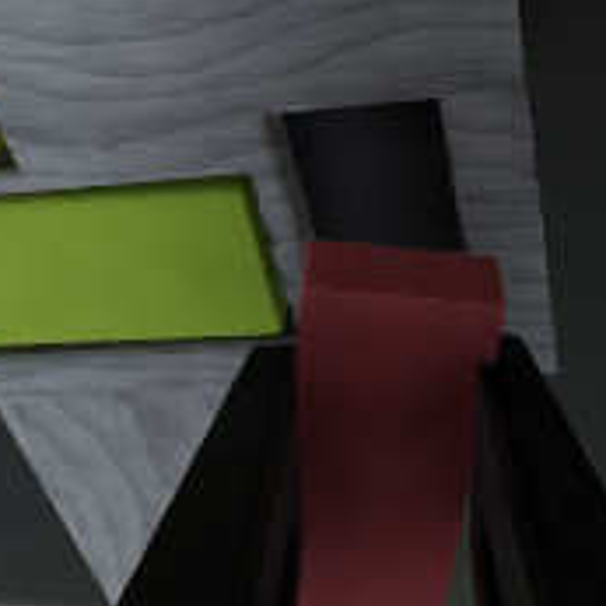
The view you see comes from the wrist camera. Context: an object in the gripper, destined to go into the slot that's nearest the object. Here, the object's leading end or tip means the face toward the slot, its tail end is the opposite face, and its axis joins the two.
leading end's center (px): (377, 413)
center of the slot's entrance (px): (380, 245)
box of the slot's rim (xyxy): [257, 98, 484, 364]
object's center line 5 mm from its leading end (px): (378, 452)
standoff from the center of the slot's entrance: 25.0 mm
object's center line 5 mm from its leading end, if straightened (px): (375, 458)
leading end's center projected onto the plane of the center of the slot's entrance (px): (388, 235)
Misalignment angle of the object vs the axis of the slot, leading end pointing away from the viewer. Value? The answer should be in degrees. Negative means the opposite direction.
10.8
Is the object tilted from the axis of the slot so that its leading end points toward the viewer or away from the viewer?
away
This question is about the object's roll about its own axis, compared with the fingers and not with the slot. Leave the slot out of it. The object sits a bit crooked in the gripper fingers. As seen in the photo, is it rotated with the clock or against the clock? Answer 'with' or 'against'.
with
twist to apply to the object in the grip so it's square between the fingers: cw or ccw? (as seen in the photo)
ccw
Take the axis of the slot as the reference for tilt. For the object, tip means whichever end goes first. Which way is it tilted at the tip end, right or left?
left
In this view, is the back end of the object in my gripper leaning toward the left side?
No
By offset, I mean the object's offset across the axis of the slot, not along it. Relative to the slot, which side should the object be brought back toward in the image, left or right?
Left
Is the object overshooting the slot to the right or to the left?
right
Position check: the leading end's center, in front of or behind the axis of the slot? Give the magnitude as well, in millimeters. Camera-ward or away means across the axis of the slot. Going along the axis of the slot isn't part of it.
1.9 mm in front
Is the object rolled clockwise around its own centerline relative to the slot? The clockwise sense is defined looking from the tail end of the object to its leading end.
yes
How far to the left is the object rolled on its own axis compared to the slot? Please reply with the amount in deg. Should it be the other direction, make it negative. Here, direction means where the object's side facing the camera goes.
-16.0
